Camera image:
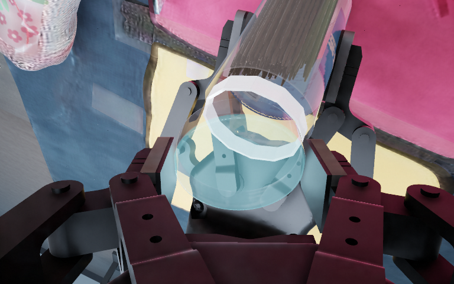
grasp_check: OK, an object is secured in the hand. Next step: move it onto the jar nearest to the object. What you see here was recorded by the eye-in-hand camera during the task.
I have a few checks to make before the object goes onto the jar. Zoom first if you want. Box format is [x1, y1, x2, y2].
[140, 40, 340, 240]
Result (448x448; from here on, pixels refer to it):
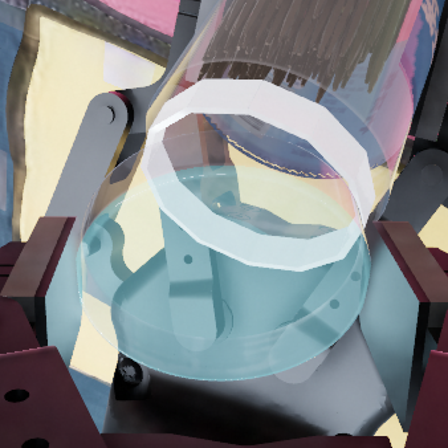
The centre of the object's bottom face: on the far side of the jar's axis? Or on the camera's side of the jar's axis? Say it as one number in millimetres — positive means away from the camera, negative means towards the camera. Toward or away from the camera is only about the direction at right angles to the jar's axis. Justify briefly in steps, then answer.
Leading end at (221, 245), jar at (248, 196)
Gap along the axis ≈ 14.0 mm
Pushed straight on, it lands at (245, 194)
Its miss has a component of 0.8 px towards the camera
Scale that way ≈ 3.03 px/mm
Offset = 0.8 / 3.03 = 0.3 mm
Final answer: -0.3
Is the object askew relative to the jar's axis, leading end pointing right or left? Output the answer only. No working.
Left
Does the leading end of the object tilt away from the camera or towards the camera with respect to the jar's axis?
Away
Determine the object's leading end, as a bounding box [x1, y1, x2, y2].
[80, 128, 362, 339]
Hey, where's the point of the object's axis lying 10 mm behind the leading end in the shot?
(222, 281)
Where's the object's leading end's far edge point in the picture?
(190, 337)
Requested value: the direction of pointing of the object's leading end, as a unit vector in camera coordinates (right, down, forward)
[0.01, -0.65, 0.76]
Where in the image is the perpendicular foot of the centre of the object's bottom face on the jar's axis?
(223, 247)
